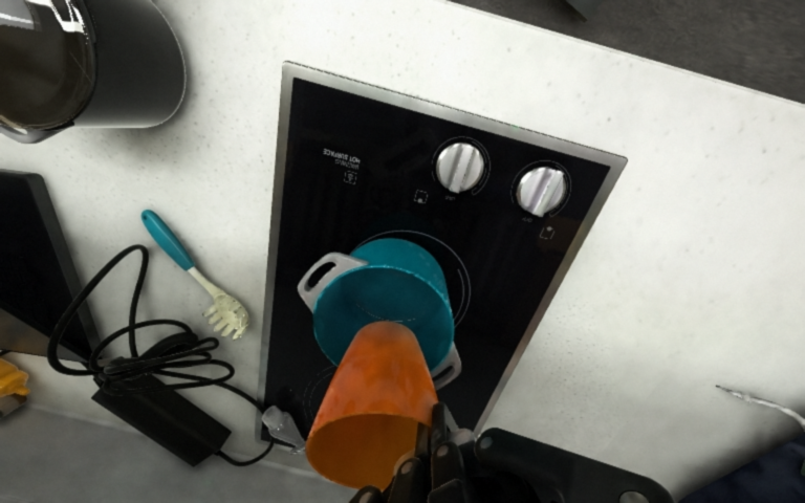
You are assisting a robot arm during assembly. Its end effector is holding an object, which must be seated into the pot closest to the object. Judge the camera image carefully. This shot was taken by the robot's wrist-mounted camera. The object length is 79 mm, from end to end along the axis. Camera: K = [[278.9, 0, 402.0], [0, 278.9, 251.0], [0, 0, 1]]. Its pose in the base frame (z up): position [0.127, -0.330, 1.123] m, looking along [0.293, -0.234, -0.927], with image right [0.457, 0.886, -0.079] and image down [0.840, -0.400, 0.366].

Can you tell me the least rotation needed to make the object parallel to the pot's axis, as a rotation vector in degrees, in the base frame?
[1, -8, 0]
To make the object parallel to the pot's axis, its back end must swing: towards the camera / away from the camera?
Towards
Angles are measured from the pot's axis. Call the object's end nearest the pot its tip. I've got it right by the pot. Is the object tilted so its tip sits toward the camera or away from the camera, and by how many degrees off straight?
Tip toward the camera, 6°
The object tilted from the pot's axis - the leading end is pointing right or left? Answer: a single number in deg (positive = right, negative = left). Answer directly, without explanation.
-6
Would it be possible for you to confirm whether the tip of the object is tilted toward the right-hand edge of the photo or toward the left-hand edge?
It is tilted toward the left-hand edge.
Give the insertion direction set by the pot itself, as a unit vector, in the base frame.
[0.00, 0.00, -1.00]
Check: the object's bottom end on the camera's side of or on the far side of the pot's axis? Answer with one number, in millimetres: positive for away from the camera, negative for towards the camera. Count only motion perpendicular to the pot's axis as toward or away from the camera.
8.3
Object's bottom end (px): (385, 344)
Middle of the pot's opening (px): (382, 330)
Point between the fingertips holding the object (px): (439, 422)
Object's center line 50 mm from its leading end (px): (381, 405)
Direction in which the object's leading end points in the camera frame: [0.00, -0.47, 0.88]
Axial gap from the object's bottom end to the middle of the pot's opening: 5.7 mm
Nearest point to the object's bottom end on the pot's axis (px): (381, 334)
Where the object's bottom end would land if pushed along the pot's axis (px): (386, 339)
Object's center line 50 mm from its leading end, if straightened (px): (374, 398)
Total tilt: 8°
